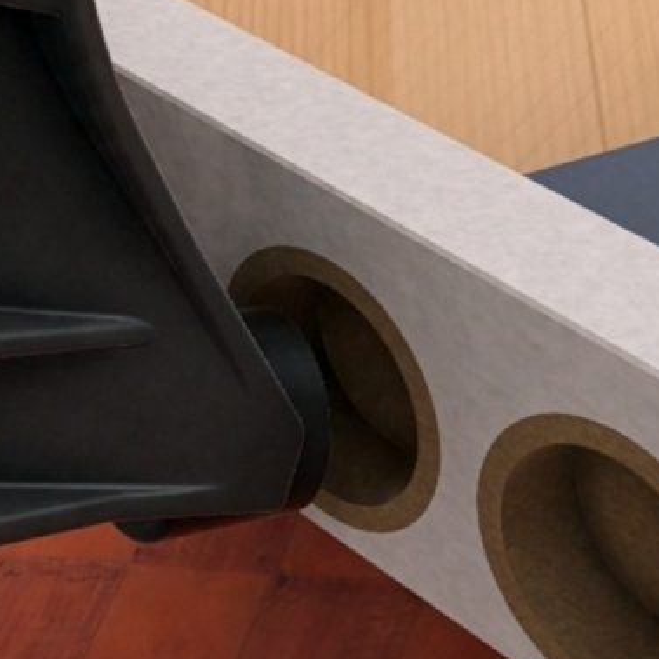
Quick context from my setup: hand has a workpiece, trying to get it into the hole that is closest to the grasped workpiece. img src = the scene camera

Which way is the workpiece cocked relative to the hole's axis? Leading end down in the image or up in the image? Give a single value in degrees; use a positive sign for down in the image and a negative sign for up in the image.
16

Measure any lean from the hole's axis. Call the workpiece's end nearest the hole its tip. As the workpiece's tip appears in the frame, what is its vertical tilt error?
Tip tilted down

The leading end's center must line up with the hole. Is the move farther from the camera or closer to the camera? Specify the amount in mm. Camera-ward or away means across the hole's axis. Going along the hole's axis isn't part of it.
closer, 7.0 mm

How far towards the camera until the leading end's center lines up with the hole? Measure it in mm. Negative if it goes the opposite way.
7.0

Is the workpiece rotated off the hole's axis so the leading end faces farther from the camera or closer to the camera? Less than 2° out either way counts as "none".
none
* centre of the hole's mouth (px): (326, 391)
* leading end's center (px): (276, 409)
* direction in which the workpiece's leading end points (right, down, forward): [0.85, -0.14, 0.51]
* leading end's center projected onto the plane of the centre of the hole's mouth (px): (297, 397)
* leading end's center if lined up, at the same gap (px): (305, 403)
